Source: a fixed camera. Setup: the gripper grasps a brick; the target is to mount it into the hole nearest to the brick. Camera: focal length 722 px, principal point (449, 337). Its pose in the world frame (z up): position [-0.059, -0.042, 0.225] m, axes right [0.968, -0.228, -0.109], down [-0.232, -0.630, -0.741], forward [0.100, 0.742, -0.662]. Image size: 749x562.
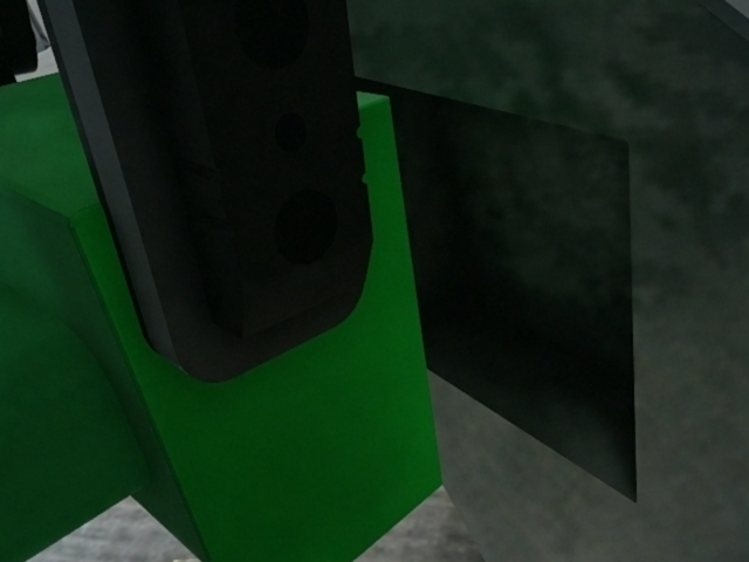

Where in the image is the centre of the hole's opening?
(473, 280)

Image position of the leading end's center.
(281, 265)

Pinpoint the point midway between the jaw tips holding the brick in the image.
(150, 340)

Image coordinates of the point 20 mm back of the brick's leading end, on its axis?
(171, 320)

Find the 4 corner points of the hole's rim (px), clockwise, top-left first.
(318, 67), (628, 140), (637, 503), (396, 349)

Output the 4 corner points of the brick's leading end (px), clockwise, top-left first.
(126, 54), (391, 96), (444, 485), (223, 354)

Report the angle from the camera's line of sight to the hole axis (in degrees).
60°

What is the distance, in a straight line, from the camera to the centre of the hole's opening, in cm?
12.3 cm

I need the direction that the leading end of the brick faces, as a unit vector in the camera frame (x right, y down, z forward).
[0.67, -0.46, 0.58]

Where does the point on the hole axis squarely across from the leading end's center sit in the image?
(356, 355)

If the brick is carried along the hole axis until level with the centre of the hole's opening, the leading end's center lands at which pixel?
(400, 200)

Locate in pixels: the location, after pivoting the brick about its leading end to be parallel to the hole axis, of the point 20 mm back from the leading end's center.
(168, 326)

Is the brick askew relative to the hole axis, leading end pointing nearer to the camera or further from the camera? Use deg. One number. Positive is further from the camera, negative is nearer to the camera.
10

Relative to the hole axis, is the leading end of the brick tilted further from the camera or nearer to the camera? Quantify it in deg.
Further, 10°

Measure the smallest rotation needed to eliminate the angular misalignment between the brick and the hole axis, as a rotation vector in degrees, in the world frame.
[3, -6, -7]

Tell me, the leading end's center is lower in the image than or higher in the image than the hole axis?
Higher

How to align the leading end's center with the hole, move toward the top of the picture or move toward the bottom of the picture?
Down

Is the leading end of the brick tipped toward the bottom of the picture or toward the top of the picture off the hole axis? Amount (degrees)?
Down, 1°

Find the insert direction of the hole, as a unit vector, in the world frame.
[0.88, 0.47, 0.00]

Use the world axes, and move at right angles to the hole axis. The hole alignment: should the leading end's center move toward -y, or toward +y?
-y

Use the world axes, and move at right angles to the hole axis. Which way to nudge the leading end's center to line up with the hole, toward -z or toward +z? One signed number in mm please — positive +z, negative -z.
-9

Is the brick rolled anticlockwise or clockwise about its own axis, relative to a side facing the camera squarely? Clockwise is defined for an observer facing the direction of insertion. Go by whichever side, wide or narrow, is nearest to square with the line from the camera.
Clockwise

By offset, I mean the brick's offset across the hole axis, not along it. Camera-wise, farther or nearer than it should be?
Farther
